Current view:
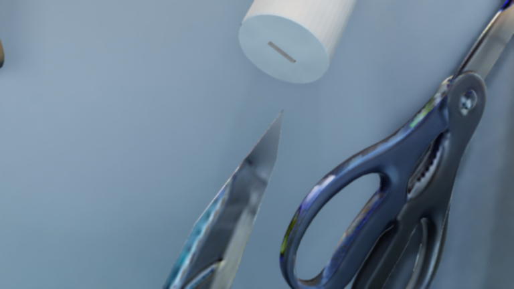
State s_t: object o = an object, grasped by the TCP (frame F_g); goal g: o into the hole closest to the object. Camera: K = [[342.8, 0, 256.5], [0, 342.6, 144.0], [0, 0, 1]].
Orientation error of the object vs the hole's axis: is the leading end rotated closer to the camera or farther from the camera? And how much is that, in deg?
4° closer
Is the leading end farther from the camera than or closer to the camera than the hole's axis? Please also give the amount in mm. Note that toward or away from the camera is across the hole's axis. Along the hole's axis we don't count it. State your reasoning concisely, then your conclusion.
Leading end at (283, 109), hole at (281, 52)
Gap along the axis ≈ 16.1 mm
Pushed straight in, it lands at (300, 71)
Its miss has a component of 9.3 px farther from the camera
Scale that way ≈ 1.74 px/mm
Offset = 9.3 / 1.74 = 5.3 mm
Final answer: 5.3 mm farther
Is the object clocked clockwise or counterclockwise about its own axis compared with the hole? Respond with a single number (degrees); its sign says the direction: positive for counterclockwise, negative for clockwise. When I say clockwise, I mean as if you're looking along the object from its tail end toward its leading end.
9
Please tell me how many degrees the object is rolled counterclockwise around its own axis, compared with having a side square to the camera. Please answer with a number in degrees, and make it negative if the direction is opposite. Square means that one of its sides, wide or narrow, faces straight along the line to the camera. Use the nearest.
-12
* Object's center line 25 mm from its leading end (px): (253, 177)
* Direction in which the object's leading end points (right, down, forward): [0.40, -0.87, 0.28]
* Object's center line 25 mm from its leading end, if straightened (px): (252, 175)
